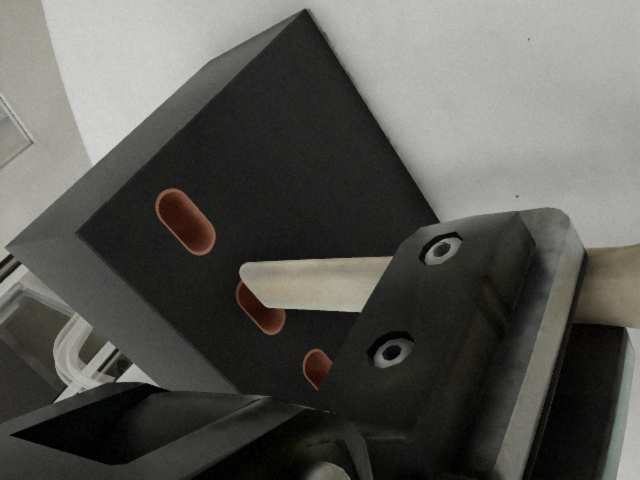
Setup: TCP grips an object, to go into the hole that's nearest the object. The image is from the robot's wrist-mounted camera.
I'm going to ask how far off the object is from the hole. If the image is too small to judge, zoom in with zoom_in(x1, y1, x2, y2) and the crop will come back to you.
zoom_in(120, 150, 410, 440)
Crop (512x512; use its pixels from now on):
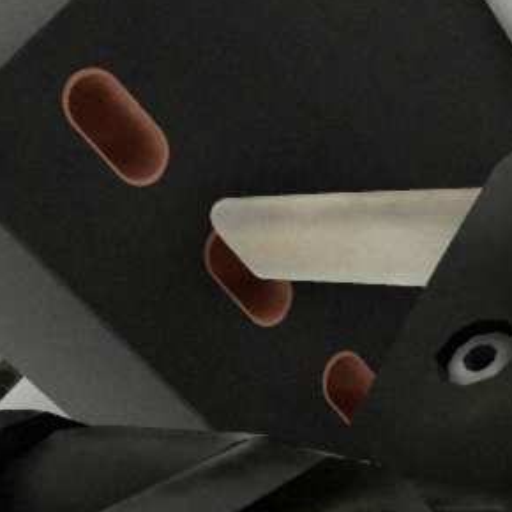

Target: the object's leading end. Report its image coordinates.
[241, 238]

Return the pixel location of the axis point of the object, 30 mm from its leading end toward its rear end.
[407, 241]

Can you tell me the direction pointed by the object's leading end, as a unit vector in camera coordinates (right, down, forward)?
[-0.67, 0.05, 0.74]

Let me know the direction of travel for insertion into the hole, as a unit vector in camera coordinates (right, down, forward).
[-0.68, 0.07, 0.73]

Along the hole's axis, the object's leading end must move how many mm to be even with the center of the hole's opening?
5.0 mm

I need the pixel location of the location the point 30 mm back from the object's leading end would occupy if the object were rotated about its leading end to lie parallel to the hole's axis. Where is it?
[407, 236]

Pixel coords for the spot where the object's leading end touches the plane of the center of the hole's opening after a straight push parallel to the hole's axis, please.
[219, 239]

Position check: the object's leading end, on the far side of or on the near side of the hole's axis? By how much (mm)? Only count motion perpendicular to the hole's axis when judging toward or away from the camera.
near side, 5.2 mm

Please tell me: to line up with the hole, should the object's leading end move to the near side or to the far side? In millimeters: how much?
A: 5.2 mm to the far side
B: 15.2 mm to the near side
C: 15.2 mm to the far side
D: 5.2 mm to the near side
A
